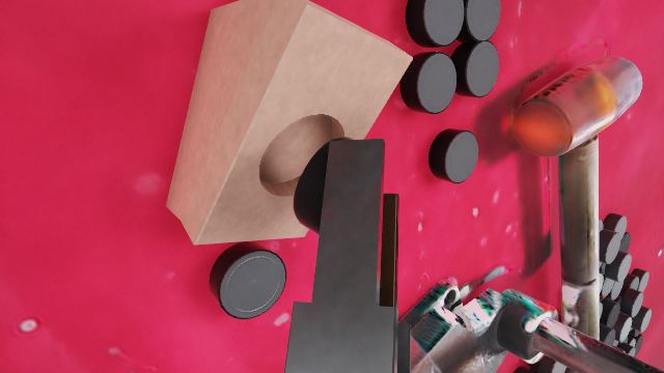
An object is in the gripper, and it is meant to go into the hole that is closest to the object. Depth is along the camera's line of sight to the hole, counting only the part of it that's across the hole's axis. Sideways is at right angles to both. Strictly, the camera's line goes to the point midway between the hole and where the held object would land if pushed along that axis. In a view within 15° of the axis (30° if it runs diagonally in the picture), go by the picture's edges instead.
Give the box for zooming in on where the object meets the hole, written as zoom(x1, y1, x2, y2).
zoom(210, 60, 380, 230)
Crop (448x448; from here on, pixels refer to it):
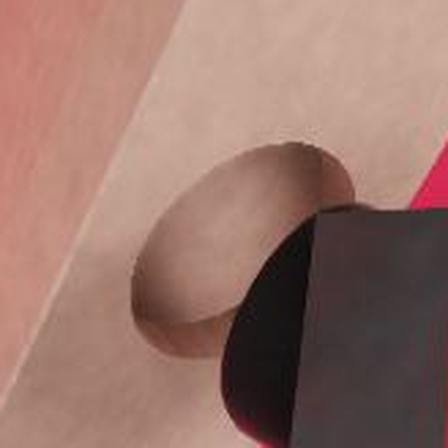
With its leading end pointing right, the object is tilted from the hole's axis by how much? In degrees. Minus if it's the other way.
-16
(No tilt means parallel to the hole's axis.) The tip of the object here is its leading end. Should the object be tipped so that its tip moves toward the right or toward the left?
Its tip should move toward the right.
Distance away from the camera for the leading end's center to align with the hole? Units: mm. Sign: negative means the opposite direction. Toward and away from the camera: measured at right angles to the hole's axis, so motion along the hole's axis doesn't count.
+0.2
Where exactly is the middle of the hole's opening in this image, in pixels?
[248, 257]
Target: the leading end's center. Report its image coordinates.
[302, 316]
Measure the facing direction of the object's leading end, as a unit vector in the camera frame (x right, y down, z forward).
[-0.79, -0.45, 0.42]
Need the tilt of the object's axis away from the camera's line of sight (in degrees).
64°
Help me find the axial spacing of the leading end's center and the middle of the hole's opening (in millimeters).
13.8 mm
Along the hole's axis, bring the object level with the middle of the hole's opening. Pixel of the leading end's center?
[248, 256]
